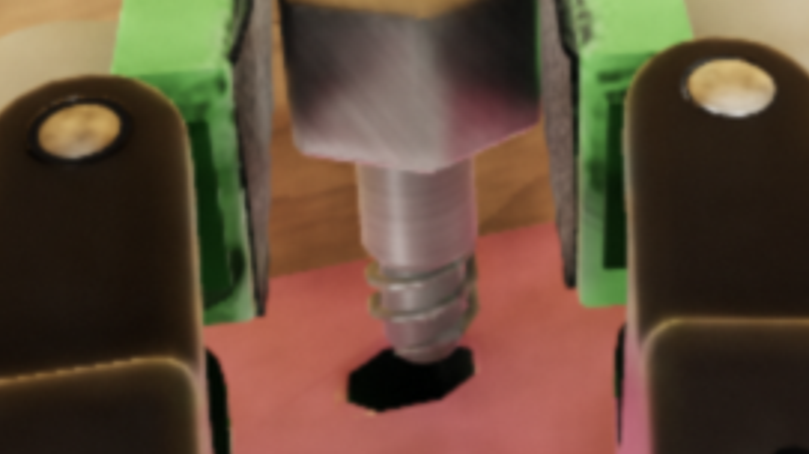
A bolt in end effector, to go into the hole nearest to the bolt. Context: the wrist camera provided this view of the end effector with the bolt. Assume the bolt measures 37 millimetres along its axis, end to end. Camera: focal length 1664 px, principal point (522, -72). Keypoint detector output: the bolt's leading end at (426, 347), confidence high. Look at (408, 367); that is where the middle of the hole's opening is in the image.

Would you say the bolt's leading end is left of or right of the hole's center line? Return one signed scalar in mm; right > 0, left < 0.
1.9
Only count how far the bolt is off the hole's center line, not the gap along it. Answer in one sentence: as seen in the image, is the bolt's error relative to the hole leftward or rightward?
Its error is rightward.
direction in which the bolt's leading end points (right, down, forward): [0.03, 0.93, 0.36]
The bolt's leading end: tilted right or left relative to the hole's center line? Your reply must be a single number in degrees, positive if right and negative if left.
-7
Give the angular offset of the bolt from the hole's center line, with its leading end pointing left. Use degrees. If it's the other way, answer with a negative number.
7
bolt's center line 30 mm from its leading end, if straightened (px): (356, 27)
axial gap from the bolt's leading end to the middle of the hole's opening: 1.9 mm
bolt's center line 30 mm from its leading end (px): (407, 35)
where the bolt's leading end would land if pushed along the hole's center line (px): (430, 366)
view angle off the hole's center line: 61°
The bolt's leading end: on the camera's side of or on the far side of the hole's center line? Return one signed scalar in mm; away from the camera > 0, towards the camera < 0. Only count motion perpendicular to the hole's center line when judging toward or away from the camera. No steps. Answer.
-0.6
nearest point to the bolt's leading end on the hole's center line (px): (404, 348)
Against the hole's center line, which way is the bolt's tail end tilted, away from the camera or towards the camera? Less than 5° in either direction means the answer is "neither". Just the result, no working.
towards
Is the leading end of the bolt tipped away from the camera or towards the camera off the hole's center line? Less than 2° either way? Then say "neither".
away
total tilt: 10°
